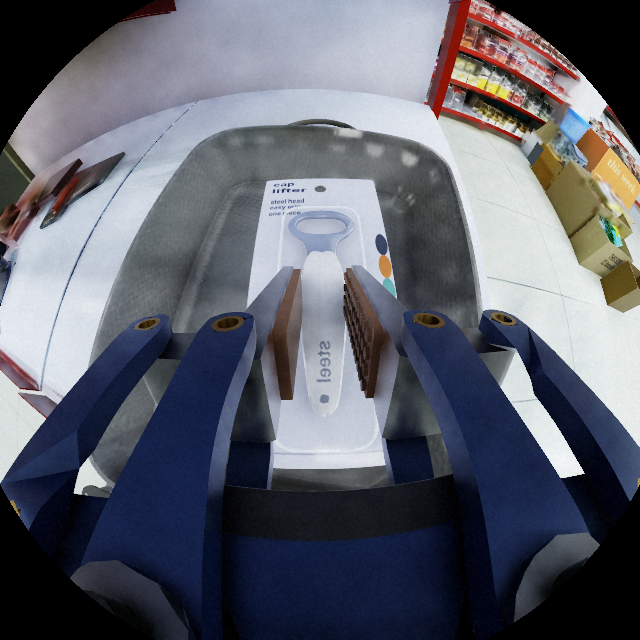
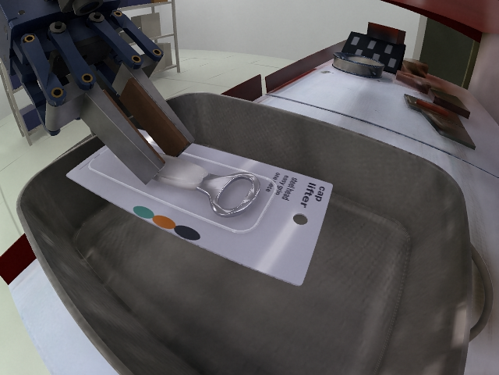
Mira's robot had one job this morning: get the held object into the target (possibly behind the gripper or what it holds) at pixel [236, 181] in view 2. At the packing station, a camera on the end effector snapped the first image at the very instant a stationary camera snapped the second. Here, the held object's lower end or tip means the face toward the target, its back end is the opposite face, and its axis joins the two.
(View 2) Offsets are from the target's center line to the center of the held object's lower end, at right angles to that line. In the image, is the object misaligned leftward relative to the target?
Yes

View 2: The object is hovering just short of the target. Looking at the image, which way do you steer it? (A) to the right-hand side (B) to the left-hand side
A

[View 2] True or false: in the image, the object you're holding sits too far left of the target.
True

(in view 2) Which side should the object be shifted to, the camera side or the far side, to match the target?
The far side, 3.9 mm.
